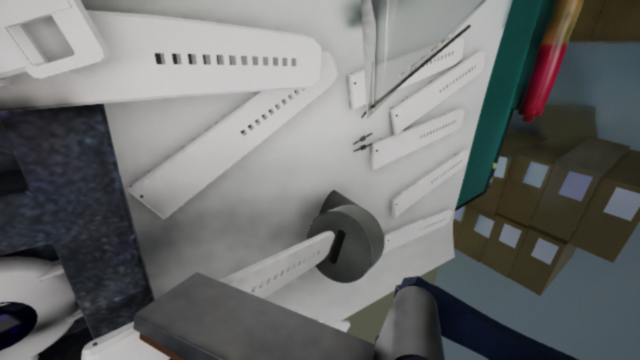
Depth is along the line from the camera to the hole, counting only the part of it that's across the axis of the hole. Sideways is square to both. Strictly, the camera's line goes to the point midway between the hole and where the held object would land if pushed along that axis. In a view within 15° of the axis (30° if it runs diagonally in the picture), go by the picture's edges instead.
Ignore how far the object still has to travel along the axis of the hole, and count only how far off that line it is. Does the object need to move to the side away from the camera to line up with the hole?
No
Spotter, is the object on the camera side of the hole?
No
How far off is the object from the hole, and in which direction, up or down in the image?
4.2 mm up
